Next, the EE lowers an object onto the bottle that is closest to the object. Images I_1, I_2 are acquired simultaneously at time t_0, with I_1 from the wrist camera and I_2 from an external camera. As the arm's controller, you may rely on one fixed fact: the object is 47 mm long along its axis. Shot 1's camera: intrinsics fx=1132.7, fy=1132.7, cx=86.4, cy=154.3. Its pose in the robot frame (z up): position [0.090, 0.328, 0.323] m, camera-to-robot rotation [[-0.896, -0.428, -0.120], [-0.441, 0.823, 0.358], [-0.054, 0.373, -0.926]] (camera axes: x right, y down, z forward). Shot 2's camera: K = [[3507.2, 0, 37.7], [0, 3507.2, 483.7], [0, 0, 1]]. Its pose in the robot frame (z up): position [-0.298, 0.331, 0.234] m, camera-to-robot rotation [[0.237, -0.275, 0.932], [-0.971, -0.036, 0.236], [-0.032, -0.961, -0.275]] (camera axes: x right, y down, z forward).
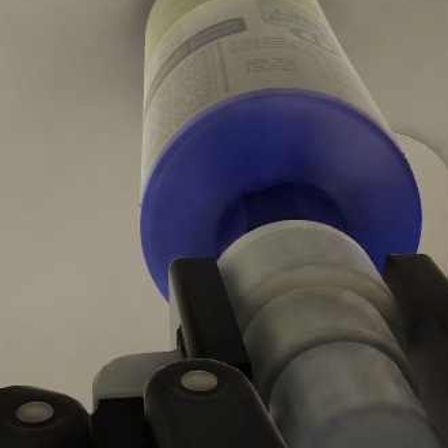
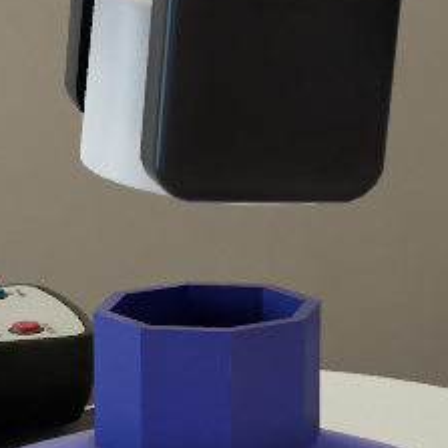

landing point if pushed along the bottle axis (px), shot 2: (223, 299)
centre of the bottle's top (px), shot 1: (290, 277)
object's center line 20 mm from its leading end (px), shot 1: (317, 362)
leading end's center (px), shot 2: (221, 172)
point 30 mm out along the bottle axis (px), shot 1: (314, 378)
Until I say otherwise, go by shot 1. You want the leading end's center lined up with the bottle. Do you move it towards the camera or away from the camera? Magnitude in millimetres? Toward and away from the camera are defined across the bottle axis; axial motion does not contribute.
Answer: away, 2 mm
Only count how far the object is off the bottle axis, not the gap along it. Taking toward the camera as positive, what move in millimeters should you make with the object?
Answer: -2 mm
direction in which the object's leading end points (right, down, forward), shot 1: [-0.01, -0.28, 0.96]
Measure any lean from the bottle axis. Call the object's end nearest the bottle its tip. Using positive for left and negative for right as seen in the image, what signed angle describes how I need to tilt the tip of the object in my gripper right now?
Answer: -5°
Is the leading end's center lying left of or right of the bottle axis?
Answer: left
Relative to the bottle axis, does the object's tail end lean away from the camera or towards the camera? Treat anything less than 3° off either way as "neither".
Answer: towards
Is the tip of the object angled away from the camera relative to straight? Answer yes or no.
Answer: yes
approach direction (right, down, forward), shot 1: [0.05, -0.37, 0.93]
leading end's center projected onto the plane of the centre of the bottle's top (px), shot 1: (282, 265)
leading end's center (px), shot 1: (290, 303)
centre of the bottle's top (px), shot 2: (207, 304)
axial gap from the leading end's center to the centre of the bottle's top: 13 mm
